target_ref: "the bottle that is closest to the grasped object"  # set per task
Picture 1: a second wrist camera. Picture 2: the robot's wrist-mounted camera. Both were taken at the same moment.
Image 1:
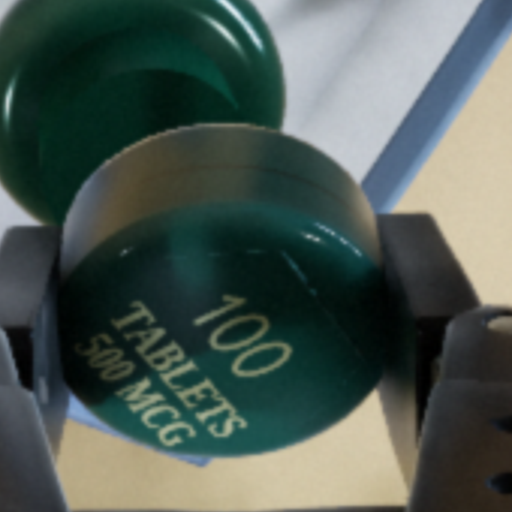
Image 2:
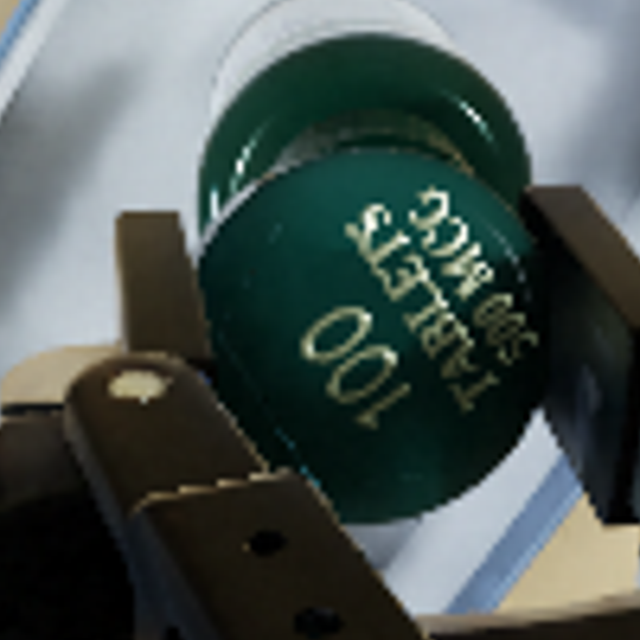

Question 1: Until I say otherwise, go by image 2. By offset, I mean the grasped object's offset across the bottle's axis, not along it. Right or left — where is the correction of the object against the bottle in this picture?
Right

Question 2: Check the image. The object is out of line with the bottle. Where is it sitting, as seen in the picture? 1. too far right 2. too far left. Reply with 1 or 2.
2

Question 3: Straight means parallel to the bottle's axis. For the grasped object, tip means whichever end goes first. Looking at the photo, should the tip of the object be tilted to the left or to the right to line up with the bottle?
To the right.

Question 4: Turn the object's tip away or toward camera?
toward
